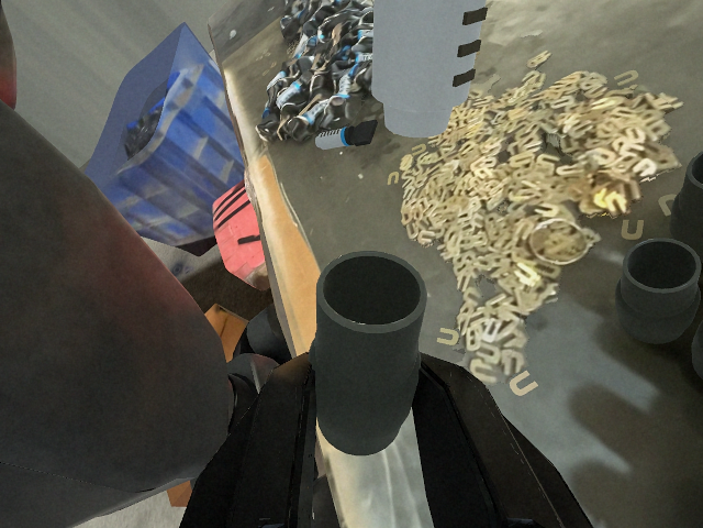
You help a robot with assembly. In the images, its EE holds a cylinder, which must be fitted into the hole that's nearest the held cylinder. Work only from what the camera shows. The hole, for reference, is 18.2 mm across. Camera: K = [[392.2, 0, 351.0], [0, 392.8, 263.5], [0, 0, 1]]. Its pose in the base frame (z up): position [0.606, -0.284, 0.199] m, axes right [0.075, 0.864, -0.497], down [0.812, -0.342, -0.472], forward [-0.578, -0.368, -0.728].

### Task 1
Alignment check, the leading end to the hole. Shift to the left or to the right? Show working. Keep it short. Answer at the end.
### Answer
Leading end at [415, 124], hole at [372, 285]
Gap along the axis ≈ 26.8 mm
Pushed straight in, it lands at [398, 252]
Its miss has a component of 22.5 px to the right
Scale that way ≈ 5.1 px/mm
Offset = 22.5 / 5.1 = 4.4 mm
Answer: Left
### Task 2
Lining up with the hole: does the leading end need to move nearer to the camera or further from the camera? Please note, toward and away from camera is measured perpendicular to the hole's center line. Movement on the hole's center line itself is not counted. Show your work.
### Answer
Leading end at [415, 124], hole at [372, 285]
Gap along the axis ≈ 26.8 mm
Pushed straight in, it lands at [398, 252]
Its miss has a component of 35.9 px further from the camera
Scale that way ≈ 3.4 px/mm
Offset = 35.9 / 3.4 = 10.6 mm
Answer: Nearer
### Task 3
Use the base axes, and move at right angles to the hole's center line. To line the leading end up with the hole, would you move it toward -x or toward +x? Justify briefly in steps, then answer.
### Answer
Move to the right ≈ -4.4 mm, along [0.22, 0.85, -0.48]
Move further from the camera ≈ -10.6 mm, along [-0.95, 0.07, -0.30]
x: -4.4 × 0.22 + -10.6 × -0.95 = 9.1 mm
Answer: +x
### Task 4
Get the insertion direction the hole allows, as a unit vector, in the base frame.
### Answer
[0.22, -0.52, -0.82]
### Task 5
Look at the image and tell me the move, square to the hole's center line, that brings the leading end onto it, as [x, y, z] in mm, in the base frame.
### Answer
[9.1, -4.5, 5.3]
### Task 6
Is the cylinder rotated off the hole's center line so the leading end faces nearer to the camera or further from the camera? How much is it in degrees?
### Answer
Further, 1°
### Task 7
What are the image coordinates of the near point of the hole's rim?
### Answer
[366, 323]
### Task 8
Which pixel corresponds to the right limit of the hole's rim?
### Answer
[421, 291]
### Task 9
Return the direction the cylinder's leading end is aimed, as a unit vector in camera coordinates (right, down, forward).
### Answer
[0.01, 0.73, 0.68]
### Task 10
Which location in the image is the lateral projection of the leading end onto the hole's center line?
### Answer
[383, 150]
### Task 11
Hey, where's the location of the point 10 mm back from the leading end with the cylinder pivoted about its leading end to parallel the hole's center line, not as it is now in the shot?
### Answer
[425, 55]
